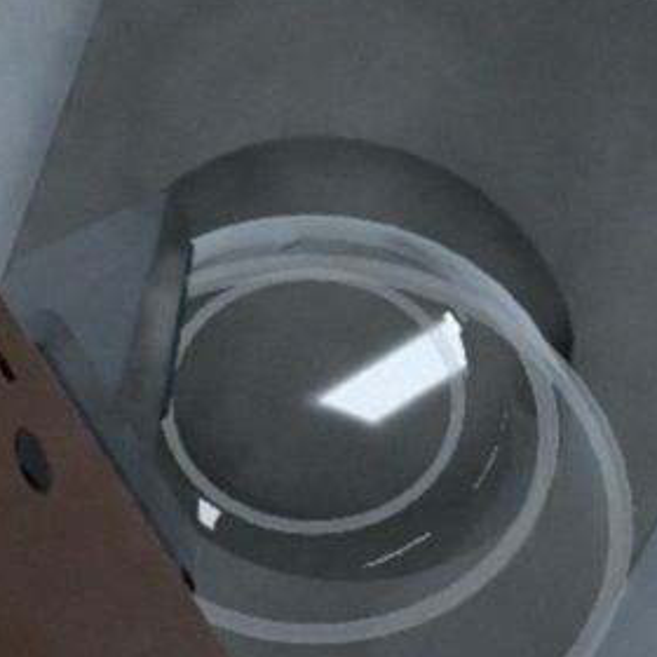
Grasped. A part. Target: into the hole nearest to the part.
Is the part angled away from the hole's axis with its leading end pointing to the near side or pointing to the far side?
near side

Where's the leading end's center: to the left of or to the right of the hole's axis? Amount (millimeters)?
left, 1.2 mm

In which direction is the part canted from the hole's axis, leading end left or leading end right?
left

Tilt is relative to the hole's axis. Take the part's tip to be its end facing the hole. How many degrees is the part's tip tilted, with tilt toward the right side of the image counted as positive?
-8°
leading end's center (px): (311,399)
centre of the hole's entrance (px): (327,368)
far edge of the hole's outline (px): (271,570)
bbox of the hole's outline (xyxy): [92, 136, 577, 581]
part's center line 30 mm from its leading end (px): (311,519)
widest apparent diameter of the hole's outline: 491 px
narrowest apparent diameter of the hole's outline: 437 px
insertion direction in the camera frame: [0.17, -0.29, 0.94]
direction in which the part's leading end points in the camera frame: [0.04, -0.35, 0.94]
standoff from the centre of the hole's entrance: 9.5 mm
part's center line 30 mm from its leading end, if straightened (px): (281,505)
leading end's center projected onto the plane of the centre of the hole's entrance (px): (319,370)
